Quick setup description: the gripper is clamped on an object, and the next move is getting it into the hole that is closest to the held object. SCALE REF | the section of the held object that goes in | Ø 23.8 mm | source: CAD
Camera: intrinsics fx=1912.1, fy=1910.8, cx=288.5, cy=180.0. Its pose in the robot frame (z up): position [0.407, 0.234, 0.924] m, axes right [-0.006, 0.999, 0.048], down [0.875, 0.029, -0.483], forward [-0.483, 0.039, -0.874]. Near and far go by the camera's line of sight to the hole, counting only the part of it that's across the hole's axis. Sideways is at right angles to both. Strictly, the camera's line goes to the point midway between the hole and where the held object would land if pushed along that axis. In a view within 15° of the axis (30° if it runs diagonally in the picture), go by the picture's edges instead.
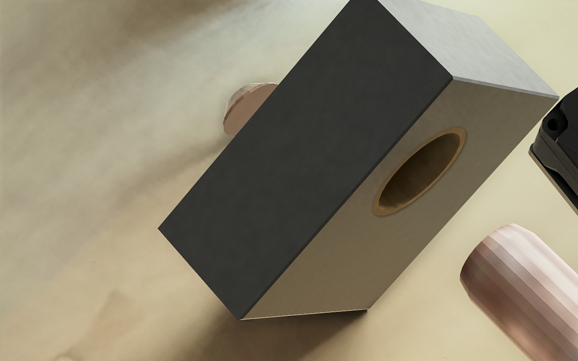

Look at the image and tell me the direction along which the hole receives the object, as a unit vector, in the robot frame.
[-0.77, -0.64, 0.00]
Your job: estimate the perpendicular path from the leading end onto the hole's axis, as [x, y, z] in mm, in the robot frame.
[4.1, -5.0, 18.1]
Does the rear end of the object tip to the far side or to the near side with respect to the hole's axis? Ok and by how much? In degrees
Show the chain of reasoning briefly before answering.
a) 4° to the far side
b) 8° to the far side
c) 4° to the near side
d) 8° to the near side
If it were straight, the object would be seen about 75° from end-on
It's seen about 67° from end-on
Its rear end leans 75 - 67 = 8° to the near side, so its leading end points to the far side
So: d
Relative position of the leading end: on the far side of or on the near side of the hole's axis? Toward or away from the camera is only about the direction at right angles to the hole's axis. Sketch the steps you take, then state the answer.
Leading end at (489, 254), hole at (419, 172)
Gap along the axis ≈ 22.7 mm
Pushed straight in, it lands at (430, 192)
Its miss has a component of 22.7 px to the far side
Scale that way ≈ 1.18 px/mm
Offset = 22.7 / 1.18 = 19.2 mm
So: Far side
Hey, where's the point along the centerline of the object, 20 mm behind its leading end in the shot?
(543, 306)
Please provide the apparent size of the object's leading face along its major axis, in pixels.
84
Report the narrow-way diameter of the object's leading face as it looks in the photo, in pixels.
33
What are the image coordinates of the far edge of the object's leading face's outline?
(501, 266)
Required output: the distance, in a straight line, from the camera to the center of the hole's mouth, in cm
47.6 cm
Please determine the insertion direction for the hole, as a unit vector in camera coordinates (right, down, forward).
[-0.63, -0.69, 0.35]
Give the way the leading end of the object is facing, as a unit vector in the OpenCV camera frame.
[-0.62, -0.62, 0.49]
